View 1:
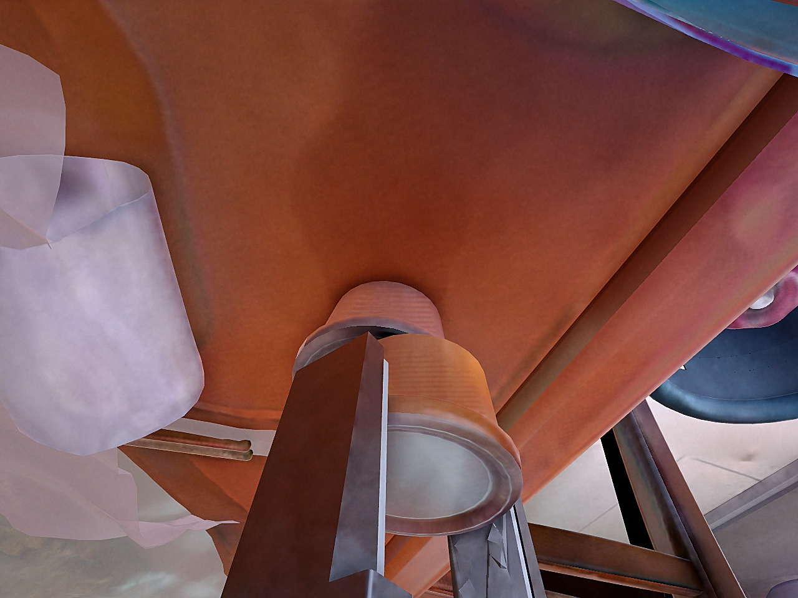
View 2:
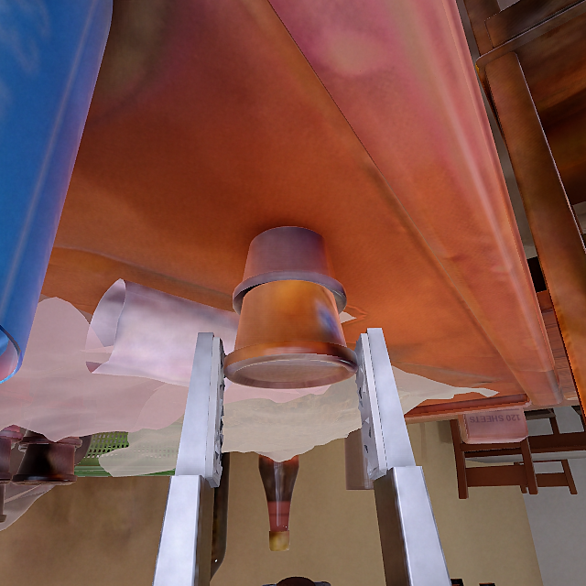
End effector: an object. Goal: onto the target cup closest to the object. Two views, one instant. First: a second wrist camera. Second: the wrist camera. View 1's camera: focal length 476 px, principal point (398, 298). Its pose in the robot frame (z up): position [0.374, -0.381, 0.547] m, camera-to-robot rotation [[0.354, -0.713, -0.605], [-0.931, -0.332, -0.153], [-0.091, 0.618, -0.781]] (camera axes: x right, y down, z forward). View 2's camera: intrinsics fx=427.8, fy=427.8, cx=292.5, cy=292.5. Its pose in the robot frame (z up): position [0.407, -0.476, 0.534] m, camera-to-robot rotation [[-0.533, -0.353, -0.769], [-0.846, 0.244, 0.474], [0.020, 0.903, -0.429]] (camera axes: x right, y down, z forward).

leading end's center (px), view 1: (417, 379)
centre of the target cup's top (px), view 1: (375, 392)
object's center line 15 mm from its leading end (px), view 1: (412, 436)
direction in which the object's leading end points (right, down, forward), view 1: [0.10, -0.63, 0.77]
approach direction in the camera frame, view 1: [0.09, -0.62, 0.78]
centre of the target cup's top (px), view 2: (289, 308)
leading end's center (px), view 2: (288, 298)
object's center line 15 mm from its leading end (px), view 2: (290, 342)
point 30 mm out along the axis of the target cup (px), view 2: (291, 392)
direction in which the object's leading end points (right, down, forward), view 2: [-0.03, -0.91, 0.42]
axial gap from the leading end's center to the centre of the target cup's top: 1.9 mm
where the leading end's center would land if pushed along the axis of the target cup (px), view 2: (288, 293)
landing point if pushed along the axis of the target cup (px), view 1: (417, 372)
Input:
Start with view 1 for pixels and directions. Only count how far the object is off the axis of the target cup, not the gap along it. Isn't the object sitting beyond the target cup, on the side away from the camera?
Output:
No
